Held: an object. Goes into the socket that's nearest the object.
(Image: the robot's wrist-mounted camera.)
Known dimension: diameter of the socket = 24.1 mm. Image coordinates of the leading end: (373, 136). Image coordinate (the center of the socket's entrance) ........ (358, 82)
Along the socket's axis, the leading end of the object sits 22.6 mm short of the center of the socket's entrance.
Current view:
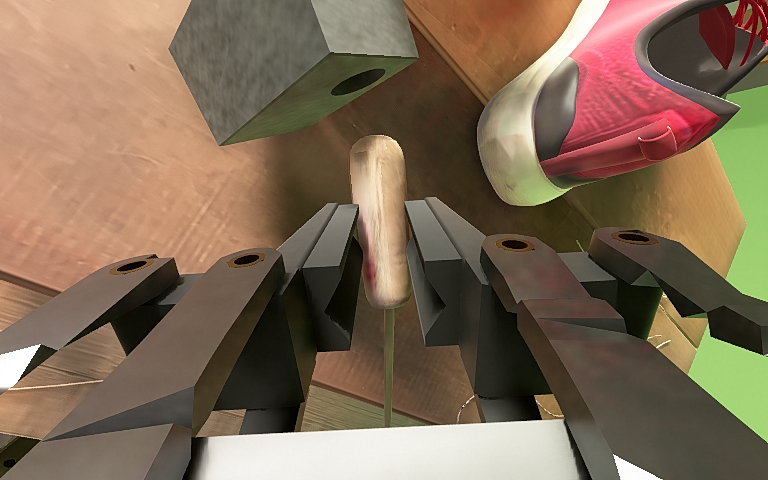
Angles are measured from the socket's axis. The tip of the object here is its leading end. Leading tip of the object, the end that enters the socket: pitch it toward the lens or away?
Toward the lens
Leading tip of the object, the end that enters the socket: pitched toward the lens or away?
Away
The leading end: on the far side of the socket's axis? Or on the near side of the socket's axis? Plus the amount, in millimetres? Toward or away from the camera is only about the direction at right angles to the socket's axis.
near side, 15.3 mm
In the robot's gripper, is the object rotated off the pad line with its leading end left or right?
left
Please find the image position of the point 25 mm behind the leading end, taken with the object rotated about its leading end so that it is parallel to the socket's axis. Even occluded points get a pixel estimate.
(396, 197)
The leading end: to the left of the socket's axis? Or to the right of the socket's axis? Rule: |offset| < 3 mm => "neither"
neither
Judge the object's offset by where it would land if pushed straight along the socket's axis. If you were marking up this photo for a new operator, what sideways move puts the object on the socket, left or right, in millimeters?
Right, 1.3 mm
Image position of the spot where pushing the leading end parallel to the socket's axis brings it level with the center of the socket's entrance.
(351, 73)
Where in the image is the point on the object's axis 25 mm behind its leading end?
(380, 201)
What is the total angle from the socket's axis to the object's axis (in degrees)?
16 deg
